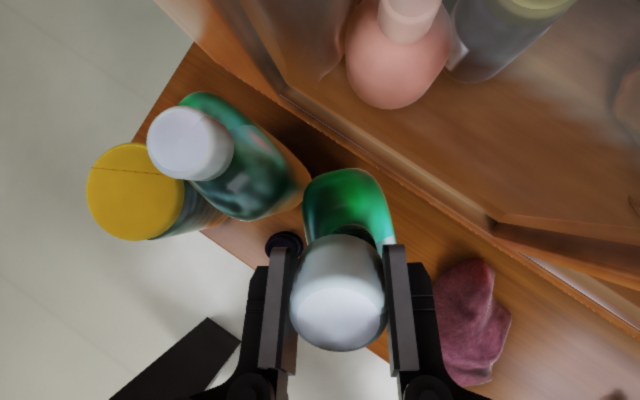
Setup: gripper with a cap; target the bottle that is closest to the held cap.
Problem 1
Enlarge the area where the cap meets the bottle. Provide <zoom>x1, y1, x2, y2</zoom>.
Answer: <zoom>280, 200, 410, 330</zoom>
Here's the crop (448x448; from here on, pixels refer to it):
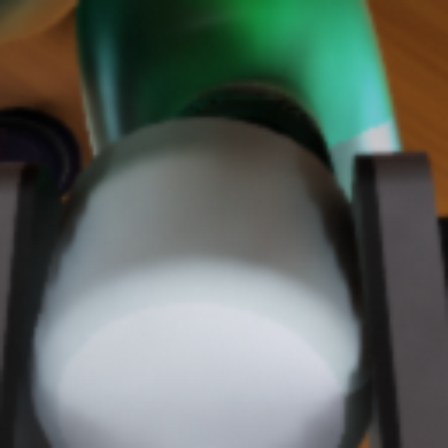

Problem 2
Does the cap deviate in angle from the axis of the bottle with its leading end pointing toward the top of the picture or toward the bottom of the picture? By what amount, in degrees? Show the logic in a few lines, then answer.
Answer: Leading end at (207, 243)
20 mm back along its center line: (201, 383)
If it were straight, that would be at (200, 289)
The difference has a component of 99.6 px toward the bottom of the picture
At about 11.24 px/mm, that's 99.6 / 11.24 = 8.9 mm
Its rear end leans asin(8.9 / 20) = 26° that way, so its leading end points toward the top of the picture
Answer: 26° up

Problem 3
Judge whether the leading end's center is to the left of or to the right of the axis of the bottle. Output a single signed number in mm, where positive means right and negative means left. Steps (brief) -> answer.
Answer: Leading end at (207, 243), bottle at (243, 194)
Gap along the axis ≈ 17.4 mm
Pushed straight on, it lands at (211, 213)
Its miss has a component of 32.0 px left
Scale that way ≈ 8.52 px/mm
Offset = 32.0 / 8.52 = 3.8 mm
Answer: -3.8

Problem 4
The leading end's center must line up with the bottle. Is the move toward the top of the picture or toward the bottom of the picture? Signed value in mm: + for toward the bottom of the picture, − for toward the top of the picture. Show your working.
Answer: Leading end at (207, 243), bottle at (243, 194)
Gap along the axis ≈ 17.4 mm
Pushed straight on, it lands at (211, 213)
Its miss has a component of 20.1 px toward the bottom of the picture
Scale that way ≈ 8.49 px/mm
Offset = 20.1 / 8.49 = 2.4 mm
Answer: -2.4
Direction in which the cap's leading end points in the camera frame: [0.08, -0.45, 0.89]
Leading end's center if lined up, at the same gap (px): (243, 221)
